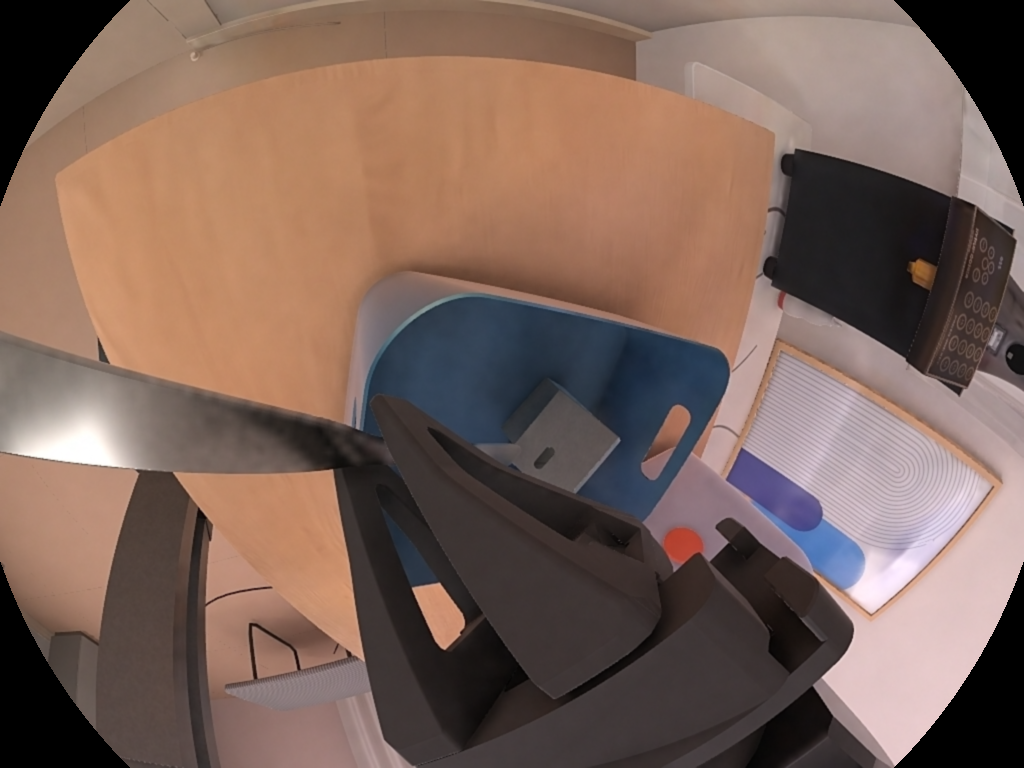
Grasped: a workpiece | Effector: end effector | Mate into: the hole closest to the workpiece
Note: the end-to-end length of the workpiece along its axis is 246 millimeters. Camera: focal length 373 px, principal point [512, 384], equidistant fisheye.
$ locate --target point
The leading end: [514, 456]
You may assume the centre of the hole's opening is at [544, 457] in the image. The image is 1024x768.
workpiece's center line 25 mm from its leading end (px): [498, 455]
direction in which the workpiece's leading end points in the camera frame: [0.32, 0.19, 0.93]

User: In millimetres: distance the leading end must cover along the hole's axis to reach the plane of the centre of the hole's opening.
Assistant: Unclear when looking along the axis: roughly 29 to 53 mm. A look from the side would settle it.
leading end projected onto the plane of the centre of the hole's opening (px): [531, 456]
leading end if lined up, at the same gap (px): [529, 457]

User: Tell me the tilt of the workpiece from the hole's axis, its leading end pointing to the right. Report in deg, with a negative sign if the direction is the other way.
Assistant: +1

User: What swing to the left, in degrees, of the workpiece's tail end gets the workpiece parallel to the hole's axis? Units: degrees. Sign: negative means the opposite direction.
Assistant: -1

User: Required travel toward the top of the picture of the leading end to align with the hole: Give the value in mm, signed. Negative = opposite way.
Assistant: -0.7

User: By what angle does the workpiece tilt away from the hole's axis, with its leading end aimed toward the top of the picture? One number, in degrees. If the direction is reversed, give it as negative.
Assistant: +1

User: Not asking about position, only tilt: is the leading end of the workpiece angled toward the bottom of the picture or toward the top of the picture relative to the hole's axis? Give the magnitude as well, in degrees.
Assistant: 1 deg up

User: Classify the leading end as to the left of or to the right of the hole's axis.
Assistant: left

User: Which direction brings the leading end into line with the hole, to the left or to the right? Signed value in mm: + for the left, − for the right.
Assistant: -8.3
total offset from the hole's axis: 8.3 mm
